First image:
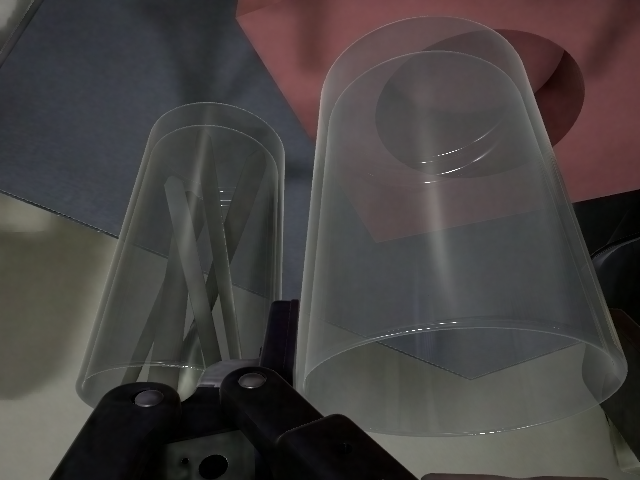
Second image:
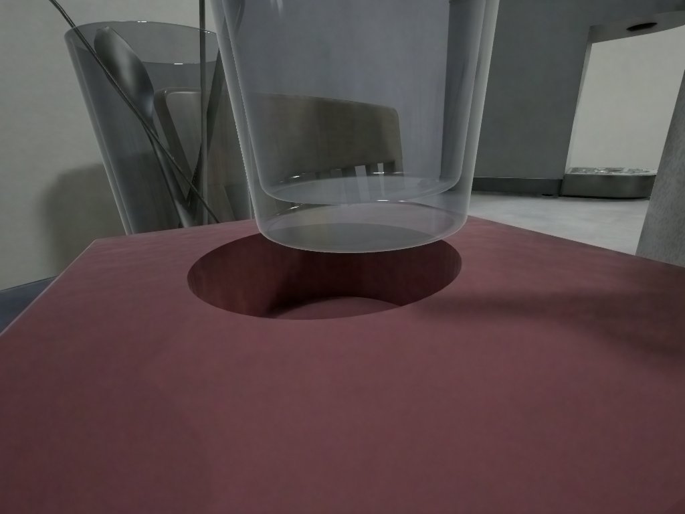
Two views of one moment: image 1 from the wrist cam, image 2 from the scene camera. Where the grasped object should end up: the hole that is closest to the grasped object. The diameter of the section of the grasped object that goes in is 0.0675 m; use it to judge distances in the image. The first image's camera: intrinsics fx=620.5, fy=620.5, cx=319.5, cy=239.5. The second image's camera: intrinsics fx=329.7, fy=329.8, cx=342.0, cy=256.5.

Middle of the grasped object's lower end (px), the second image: [360, 221]

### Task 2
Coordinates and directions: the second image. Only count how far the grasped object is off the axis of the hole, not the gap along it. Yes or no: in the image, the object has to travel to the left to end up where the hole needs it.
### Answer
Yes

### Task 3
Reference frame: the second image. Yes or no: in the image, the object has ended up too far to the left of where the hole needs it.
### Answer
No
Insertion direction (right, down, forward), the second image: [0.04, 0.94, 0.33]

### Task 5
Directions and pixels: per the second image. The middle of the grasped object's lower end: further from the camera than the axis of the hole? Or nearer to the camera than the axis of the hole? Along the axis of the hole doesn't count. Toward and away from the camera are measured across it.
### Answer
Further

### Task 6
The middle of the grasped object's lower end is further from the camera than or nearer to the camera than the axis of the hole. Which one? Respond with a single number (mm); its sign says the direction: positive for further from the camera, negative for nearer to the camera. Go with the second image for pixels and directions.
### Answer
+20.7
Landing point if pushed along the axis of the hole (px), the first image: [420, 88]
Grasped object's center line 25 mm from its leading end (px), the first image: [427, 156]
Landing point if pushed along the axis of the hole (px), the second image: [360, 231]
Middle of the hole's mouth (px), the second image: [326, 253]
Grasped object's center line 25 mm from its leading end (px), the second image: [357, 139]

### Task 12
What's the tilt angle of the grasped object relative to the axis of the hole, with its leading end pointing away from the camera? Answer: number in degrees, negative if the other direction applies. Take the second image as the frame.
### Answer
+1
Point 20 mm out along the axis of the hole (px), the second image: [321, 177]
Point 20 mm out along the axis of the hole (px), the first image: [483, 158]
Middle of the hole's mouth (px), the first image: [476, 113]
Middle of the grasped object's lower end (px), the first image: [420, 96]

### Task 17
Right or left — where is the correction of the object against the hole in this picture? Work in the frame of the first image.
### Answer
Right

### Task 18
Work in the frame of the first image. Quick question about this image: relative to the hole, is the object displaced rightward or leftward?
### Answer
It's displaced leftward.

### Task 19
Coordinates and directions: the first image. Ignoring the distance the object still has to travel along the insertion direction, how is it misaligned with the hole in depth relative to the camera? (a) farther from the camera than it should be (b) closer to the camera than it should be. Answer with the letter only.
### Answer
b

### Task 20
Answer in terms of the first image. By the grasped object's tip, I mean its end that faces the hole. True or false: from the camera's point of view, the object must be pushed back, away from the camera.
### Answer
True
